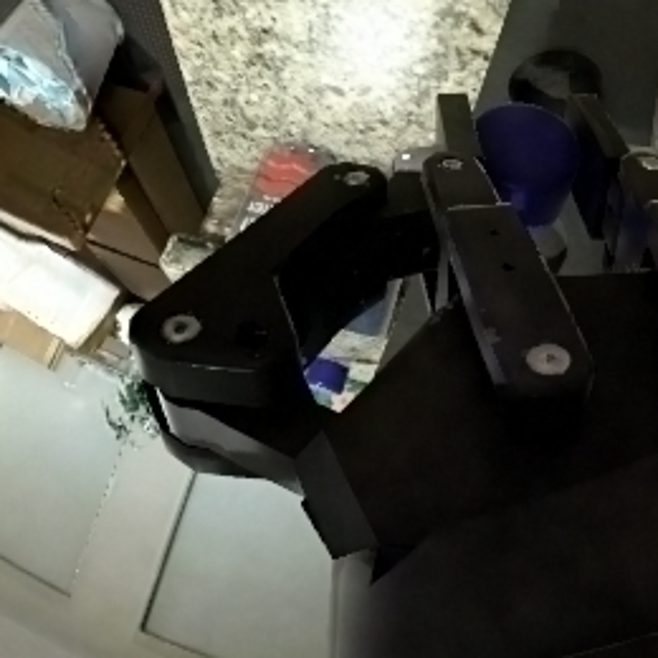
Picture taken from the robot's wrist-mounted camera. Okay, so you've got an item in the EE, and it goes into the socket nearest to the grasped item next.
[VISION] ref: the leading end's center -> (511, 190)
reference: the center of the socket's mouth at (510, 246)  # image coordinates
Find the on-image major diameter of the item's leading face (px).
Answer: 109 px
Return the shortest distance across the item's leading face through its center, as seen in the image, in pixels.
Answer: 85 px
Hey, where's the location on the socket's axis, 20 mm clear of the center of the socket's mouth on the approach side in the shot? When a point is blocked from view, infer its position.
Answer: (501, 214)
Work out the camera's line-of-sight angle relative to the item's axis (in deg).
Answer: 39 deg
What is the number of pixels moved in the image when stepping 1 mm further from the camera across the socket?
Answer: 2.9
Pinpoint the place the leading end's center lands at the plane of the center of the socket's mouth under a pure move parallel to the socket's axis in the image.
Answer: (525, 243)
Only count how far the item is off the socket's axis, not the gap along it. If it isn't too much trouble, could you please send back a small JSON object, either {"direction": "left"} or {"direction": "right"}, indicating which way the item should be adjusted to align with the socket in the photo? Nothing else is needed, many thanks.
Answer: {"direction": "left"}
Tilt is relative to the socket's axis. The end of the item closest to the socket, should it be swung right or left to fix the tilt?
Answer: It should be swung right.
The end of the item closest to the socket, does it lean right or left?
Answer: It leans left.
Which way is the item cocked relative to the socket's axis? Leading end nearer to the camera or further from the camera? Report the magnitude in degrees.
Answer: nearer, 2 deg
